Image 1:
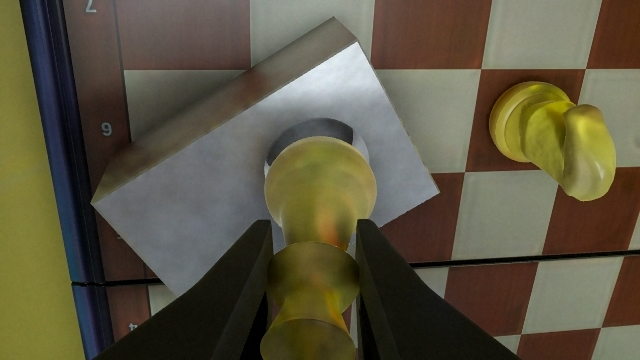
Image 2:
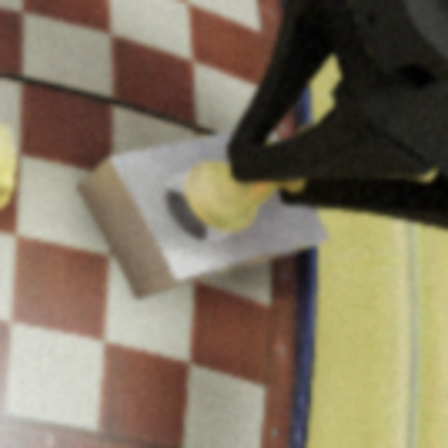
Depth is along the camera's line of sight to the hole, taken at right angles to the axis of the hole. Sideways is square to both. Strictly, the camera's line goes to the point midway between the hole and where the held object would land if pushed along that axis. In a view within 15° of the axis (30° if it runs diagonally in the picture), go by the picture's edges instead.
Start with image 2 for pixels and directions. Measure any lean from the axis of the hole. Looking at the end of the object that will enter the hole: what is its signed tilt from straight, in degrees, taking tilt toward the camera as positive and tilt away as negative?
14°
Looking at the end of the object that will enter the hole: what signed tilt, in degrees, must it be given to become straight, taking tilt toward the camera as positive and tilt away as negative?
-14°
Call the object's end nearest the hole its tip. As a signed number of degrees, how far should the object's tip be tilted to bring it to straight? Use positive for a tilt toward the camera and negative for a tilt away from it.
-14°
